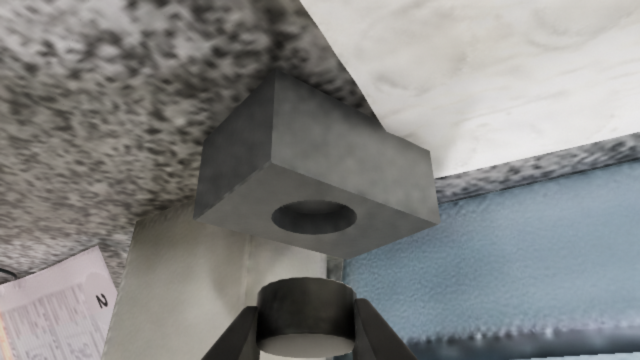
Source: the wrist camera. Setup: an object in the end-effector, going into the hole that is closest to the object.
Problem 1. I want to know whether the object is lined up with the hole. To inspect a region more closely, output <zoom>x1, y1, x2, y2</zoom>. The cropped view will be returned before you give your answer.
<zoom>130, 10, 480, 360</zoom>
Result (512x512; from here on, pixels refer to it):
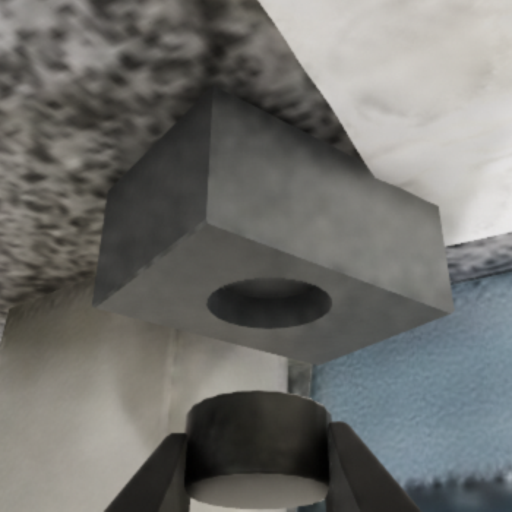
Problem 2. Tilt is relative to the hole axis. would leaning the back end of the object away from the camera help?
yes
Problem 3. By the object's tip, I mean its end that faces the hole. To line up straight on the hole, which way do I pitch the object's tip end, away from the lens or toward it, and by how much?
Toward the lens, 5°
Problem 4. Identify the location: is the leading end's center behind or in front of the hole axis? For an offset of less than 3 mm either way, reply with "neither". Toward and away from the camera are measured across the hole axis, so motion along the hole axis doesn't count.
in front
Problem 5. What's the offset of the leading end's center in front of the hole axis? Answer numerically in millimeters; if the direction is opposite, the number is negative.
17
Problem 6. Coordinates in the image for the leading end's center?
[259, 416]
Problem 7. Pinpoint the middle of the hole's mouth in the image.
[269, 305]
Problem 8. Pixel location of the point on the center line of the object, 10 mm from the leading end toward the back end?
[258, 474]
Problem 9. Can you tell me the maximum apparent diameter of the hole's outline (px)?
126
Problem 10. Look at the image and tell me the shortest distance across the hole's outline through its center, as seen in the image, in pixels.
51
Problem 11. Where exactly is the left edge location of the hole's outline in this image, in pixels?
[206, 305]
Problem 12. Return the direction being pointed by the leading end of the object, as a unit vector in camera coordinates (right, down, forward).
[0.00, -0.83, 0.56]
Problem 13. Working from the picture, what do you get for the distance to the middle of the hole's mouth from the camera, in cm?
14.3 cm
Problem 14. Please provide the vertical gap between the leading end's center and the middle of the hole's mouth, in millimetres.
29
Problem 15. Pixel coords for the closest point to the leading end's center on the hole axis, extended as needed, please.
[270, 437]
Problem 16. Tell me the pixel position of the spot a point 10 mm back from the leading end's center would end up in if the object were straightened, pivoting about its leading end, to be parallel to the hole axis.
[258, 475]
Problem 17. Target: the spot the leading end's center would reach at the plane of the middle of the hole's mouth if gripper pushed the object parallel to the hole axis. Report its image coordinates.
[259, 271]
